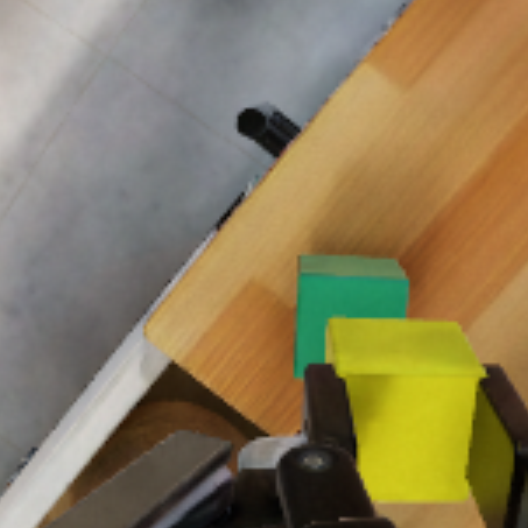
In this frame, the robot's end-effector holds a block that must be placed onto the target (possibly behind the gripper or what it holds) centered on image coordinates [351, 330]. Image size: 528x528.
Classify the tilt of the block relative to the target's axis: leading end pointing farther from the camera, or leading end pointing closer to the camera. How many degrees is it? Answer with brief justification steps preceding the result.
Leading end at (388, 378)
20 mm back along its center line: (400, 419)
If it were straight, that would be at (398, 410)
The difference has a component of 9.0 px farther from the camera
At about 4.52 px/mm, that's 9.0 / 4.52 = 2.0 mm
Its back end leans asin(2.0 / 20) = 6° that way, so its leading end points closer to the camera
Answer: closer, 6 degrees
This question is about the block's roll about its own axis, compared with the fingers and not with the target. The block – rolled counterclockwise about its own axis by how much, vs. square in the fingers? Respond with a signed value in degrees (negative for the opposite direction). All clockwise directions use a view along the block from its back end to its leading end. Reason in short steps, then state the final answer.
Across its leading end, its midline runs from (323, 376) to (451, 380)
Square in the fingers, that would run from (323, 377) to (451, 379)
So it's rolled about 1° clockwise
Answer: -1
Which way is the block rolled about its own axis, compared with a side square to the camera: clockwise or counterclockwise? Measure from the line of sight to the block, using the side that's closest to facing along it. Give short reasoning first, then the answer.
Across its leading end, its midline runs from (323, 376) to (451, 380)
Square to the camera, that would run from (326, 397) to (449, 359)
So it's rolled about 20° clockwise
Answer: clockwise
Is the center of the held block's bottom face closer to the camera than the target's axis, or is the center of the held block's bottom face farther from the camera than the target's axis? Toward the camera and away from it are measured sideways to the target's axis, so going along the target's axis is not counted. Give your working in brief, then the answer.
Leading end at (388, 378), target at (351, 330)
Gap along the axis ≈ 36.2 mm
Pushed straight on, it lands at (373, 333)
Its miss has a component of 9.4 px farther from the camera
Scale that way ≈ 3.61 px/mm
Offset = 9.4 / 3.61 = 2.6 mm
Answer: farther
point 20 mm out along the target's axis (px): (356, 352)
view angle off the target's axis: 16 degrees
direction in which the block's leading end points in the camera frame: [-0.04, -0.36, 0.93]
